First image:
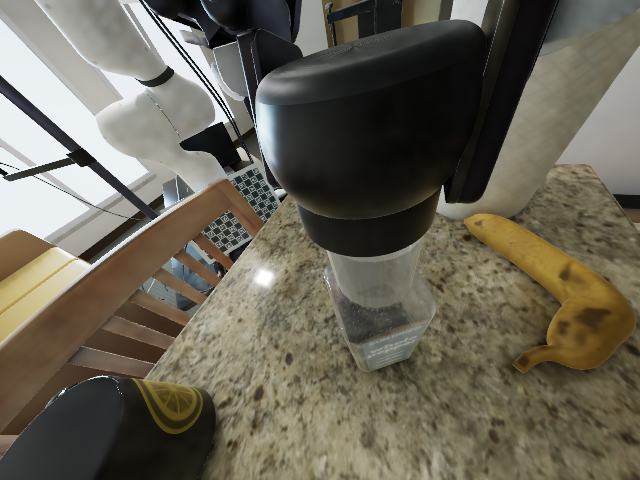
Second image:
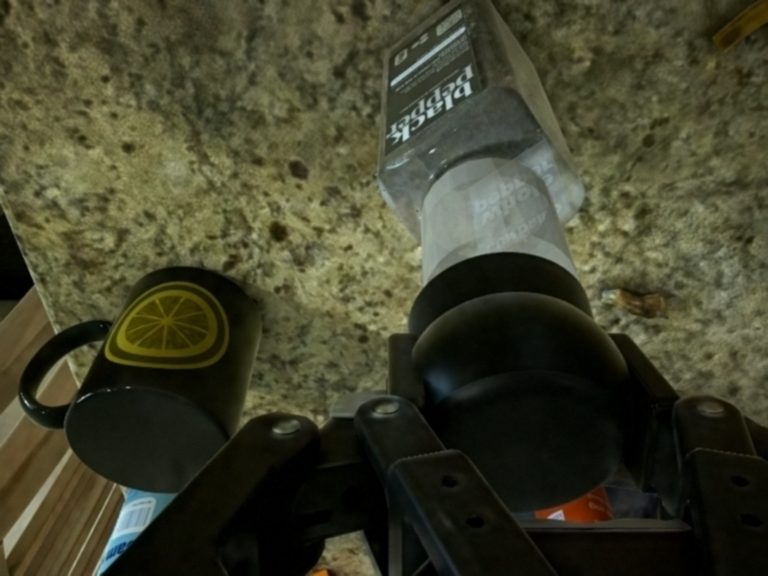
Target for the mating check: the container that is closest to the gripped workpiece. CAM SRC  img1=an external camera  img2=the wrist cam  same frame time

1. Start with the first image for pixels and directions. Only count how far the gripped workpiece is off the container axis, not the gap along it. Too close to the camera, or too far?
Too close.

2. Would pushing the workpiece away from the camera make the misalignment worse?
No

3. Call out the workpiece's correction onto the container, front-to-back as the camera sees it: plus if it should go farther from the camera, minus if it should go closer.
+1.7 mm

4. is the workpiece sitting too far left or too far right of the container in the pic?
too far left
